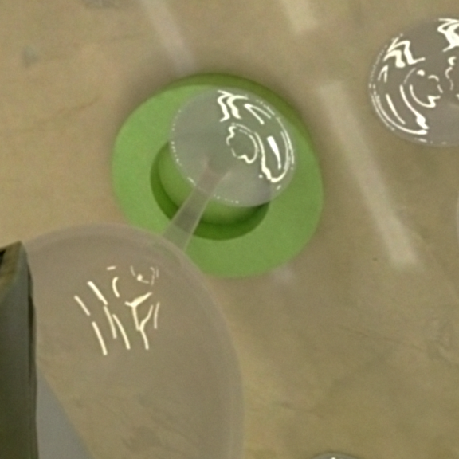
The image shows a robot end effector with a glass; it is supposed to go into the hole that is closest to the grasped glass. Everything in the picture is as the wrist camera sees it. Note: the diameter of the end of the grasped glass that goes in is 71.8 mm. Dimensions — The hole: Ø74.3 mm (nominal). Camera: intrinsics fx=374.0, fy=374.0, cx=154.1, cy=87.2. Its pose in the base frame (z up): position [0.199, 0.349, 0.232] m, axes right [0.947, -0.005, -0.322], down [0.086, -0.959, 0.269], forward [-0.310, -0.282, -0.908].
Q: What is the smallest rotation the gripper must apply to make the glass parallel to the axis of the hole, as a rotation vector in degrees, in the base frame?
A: [-3, 6, 0]
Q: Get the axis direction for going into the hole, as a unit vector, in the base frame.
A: [0.00, 0.00, -1.00]
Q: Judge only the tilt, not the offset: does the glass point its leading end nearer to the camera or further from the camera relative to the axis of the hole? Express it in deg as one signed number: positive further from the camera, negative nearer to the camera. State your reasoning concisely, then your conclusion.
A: If it were straight, the glass would be seen about 26° from end-on
It's seen about 30° from end-on
Its rear end leans 30 - 26 = 4° further from the camera, so its leading end points nearer to the camera
Final answer: -4
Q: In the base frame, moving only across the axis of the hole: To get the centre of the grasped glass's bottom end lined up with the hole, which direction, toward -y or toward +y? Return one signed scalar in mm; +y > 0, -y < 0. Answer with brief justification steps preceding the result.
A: Move to the right ≈ -3.9 mm, along [0.97, -0.26, 0.00]
Move further from the camera ≈ 33.2 mm, along [-0.26, -0.97, 0.00]
y: -3.9 × -0.26 + 33.2 × -0.97 = -31.2 mm
Final answer: -31.2
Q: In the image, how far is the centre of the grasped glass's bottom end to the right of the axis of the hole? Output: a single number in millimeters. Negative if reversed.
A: 3.9
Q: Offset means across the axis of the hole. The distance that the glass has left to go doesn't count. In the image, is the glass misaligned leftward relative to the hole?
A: No
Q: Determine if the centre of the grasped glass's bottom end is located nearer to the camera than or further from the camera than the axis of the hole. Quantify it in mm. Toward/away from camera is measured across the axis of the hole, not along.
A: Nearer, 33.2 mm
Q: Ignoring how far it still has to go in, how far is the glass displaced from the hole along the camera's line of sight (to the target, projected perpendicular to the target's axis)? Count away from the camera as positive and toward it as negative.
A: -33.2 mm
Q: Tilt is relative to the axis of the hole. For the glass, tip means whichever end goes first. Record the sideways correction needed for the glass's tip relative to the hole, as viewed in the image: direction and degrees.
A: Left, 6°
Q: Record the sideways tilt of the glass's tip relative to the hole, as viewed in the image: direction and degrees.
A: Right, 6°
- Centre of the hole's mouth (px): [207, 187]
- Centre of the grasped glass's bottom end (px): [229, 147]
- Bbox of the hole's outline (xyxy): [150, 130, 271, 240]
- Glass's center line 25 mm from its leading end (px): [216, 168]
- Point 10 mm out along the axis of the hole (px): [204, 196]
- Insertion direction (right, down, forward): [0.32, -0.27, 0.91]
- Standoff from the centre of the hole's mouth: 5.2 mm
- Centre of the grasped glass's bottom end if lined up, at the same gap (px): [205, 192]
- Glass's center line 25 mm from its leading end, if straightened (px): [222, 167]
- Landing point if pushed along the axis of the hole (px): [230, 143]
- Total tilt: 7°
